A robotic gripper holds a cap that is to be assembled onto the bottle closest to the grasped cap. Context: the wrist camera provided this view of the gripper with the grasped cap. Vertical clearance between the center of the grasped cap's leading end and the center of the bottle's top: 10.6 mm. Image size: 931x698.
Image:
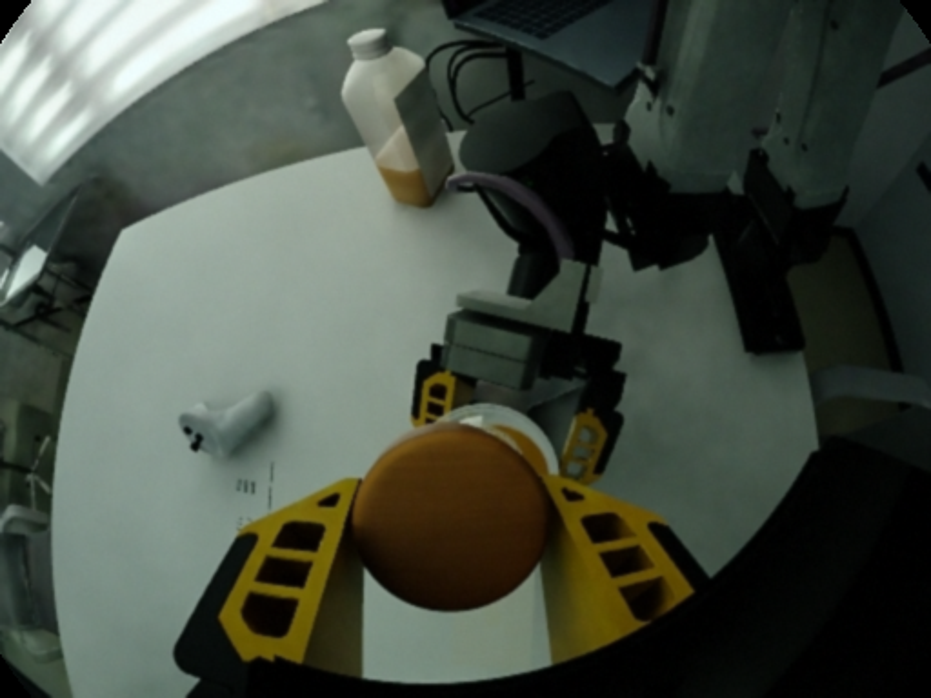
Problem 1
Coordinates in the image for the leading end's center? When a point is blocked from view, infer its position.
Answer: (447, 500)

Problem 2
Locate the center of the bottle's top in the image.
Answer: (468, 474)

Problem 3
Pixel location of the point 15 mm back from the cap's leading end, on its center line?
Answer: (450, 516)

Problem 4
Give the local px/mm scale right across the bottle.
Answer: 3.0

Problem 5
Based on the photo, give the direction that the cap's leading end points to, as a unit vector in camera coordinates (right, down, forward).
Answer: [-0.10, 0.10, 0.99]

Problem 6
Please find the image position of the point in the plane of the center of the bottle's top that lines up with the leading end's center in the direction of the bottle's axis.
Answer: (454, 499)

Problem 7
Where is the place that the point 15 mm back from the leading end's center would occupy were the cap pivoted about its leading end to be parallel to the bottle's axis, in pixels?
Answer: (435, 502)

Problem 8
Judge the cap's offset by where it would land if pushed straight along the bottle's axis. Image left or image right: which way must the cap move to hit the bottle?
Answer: Image right

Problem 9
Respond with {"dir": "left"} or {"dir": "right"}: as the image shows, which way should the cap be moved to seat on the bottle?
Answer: {"dir": "right"}

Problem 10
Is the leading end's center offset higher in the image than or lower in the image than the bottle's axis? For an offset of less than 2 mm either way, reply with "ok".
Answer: lower

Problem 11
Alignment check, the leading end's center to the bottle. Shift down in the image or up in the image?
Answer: up

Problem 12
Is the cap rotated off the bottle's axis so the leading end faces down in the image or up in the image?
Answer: up

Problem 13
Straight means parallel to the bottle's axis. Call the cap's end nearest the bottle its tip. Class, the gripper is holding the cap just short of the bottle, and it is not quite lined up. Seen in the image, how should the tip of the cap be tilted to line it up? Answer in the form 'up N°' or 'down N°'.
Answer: down 15°
